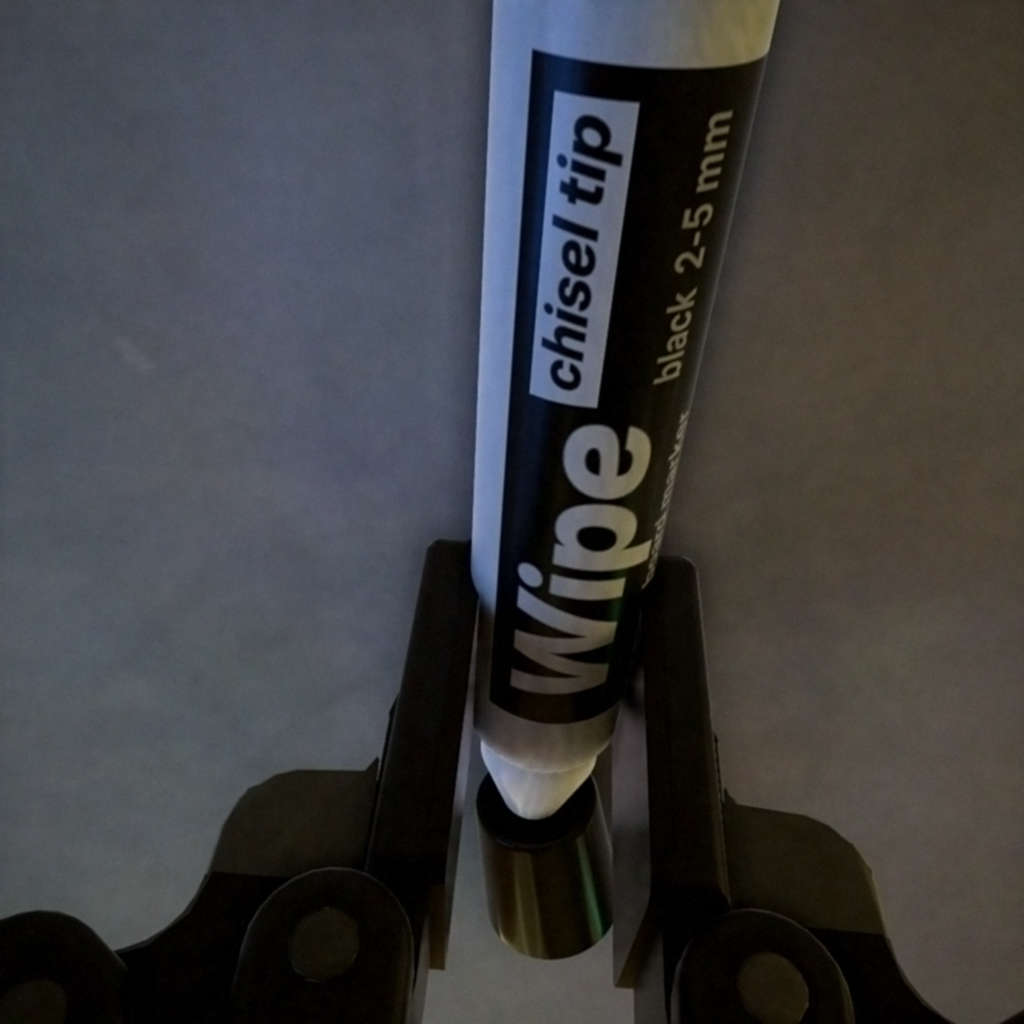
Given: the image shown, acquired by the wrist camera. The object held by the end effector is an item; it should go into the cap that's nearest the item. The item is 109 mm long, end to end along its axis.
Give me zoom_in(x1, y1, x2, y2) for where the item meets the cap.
zoom_in(250, 480, 710, 940)
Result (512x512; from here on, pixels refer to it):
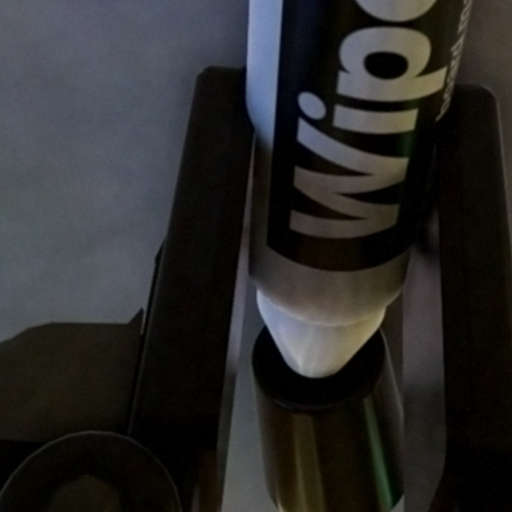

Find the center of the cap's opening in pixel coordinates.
(318, 351)

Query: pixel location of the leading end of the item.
(315, 347)

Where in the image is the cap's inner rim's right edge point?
(378, 340)

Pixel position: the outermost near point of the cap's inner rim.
(327, 403)

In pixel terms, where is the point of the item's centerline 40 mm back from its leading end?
(346, 98)

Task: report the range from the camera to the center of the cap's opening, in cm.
12.5 cm

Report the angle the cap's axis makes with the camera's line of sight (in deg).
39 deg

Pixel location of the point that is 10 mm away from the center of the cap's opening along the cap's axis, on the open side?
(308, 294)

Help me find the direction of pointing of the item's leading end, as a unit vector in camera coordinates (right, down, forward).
[-0.06, 0.77, 0.63]

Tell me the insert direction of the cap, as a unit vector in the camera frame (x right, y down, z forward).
[0.13, 0.83, 0.55]

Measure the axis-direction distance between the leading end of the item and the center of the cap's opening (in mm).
1.8 mm

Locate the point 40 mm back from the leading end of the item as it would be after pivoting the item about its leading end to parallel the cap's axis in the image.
(267, 73)

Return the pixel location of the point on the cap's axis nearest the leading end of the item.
(316, 342)

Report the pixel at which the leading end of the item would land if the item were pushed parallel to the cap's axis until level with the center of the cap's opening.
(316, 356)

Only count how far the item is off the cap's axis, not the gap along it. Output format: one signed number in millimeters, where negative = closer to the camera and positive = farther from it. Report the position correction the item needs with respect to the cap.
0.7

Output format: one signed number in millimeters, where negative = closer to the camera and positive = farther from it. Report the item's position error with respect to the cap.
-0.7

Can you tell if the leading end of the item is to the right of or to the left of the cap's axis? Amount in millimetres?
left, 0.3 mm

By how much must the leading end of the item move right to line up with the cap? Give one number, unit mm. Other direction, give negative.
+0.3

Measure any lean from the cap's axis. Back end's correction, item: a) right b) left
b

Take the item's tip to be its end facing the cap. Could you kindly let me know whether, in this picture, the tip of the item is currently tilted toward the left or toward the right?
The tip is tilted toward the left.

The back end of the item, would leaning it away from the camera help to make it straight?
Yes

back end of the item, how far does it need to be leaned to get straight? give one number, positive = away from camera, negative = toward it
+7°
